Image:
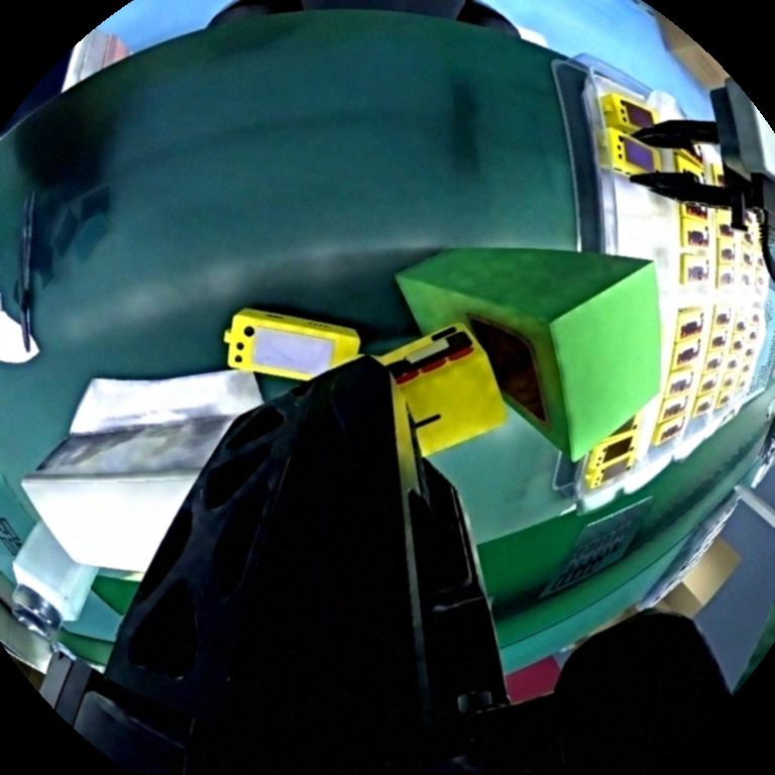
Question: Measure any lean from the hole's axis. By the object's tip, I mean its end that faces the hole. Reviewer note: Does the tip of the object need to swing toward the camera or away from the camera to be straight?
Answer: The tip needs to swing 11° away from the camera.

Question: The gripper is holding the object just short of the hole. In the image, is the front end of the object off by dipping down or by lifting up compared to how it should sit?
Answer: down

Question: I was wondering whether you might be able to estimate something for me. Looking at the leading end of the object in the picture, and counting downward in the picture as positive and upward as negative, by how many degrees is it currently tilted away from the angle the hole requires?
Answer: +6°

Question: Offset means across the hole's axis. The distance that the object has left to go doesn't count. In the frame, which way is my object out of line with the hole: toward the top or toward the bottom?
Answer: top

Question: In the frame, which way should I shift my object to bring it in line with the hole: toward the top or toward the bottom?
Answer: bottom
